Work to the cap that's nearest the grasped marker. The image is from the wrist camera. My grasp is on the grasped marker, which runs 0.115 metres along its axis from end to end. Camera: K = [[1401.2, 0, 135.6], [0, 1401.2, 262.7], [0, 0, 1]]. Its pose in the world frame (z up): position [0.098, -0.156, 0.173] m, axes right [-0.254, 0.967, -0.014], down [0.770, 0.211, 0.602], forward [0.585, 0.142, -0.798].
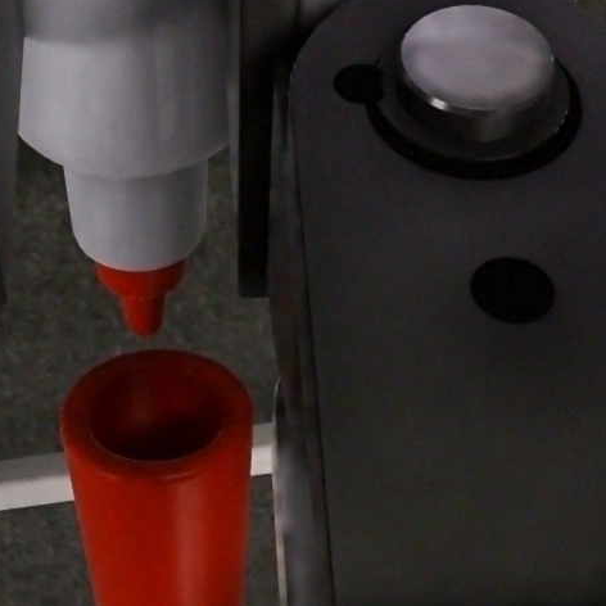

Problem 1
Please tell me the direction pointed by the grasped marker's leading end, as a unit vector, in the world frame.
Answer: [0.95, 0.29, -0.13]
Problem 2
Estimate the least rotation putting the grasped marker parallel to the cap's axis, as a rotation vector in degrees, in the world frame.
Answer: [2, -7, 1]
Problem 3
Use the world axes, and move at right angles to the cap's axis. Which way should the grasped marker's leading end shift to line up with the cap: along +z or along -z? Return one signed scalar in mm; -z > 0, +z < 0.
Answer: -3
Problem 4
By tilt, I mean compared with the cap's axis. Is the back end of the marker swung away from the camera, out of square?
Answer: No
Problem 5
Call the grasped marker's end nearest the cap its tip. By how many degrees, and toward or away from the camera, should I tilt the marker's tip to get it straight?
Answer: 7 degrees, toward the camera.
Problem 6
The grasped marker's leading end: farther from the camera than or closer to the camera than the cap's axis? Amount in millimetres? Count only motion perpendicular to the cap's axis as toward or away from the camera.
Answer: 3 mm farther
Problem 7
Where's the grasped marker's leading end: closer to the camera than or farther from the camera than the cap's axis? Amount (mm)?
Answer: 3 mm farther
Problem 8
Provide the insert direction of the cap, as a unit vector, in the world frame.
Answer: [0.95, 0.31, 0.00]
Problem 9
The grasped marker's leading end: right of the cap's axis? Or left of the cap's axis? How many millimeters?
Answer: 0 mm
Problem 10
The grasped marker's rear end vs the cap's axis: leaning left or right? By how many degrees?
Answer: 1° right
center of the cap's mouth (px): [156, 407]
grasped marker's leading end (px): [145, 338]
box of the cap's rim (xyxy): [86, 361, 225, 456]
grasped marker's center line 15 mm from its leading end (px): [138, 201]
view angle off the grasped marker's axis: 43°
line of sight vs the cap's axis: 47°
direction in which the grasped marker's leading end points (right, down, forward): [0.04, 0.72, 0.70]
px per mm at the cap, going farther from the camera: 8.3
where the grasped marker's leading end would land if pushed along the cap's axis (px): [149, 386]
